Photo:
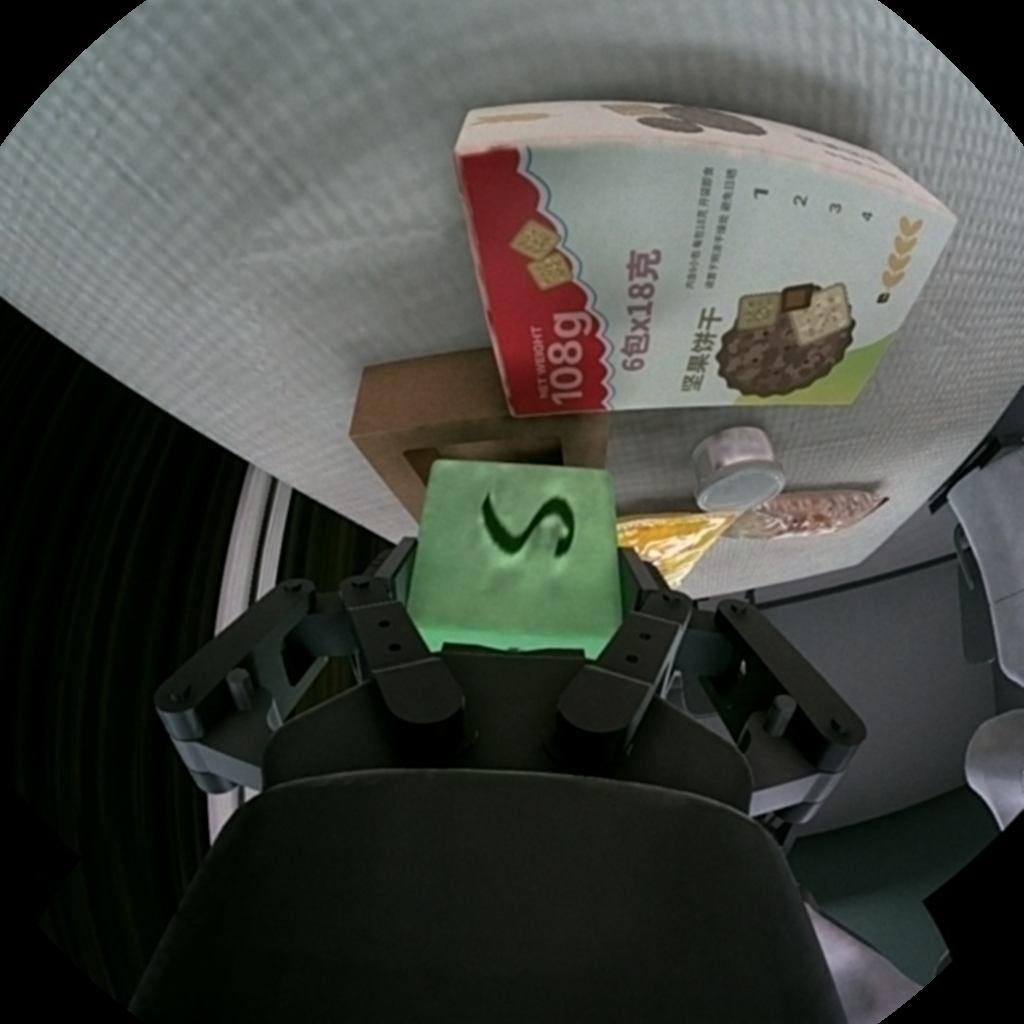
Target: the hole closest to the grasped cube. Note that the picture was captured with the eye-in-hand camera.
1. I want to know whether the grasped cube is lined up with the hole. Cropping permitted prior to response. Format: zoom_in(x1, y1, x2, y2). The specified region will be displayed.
zoom_in(330, 320, 700, 690)
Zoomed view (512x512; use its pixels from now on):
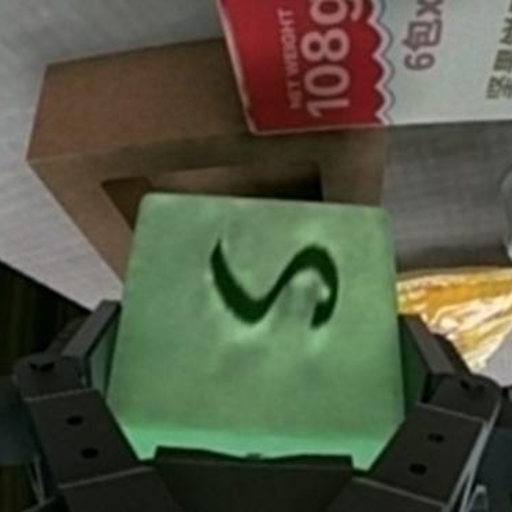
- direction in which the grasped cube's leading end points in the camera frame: [0.05, -0.82, 0.57]
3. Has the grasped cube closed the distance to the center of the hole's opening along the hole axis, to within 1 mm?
no
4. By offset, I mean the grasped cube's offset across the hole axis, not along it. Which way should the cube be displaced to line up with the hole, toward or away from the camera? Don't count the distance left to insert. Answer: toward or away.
away
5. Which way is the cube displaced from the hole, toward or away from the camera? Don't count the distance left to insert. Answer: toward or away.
toward
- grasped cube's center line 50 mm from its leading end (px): (256, 410)
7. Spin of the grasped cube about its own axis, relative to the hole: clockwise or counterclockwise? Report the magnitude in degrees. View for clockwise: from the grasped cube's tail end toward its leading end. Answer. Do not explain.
clockwise, 9°
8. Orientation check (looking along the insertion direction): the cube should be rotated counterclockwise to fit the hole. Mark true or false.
True
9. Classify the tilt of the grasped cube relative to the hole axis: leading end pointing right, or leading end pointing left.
right
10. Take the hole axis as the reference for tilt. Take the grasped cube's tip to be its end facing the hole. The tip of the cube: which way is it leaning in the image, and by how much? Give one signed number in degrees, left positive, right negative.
-4°
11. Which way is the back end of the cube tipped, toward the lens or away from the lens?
Toward the lens
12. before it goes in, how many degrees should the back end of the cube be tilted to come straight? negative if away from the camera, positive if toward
-10°
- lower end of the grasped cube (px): (263, 265)
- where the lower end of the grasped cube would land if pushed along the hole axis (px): (260, 200)
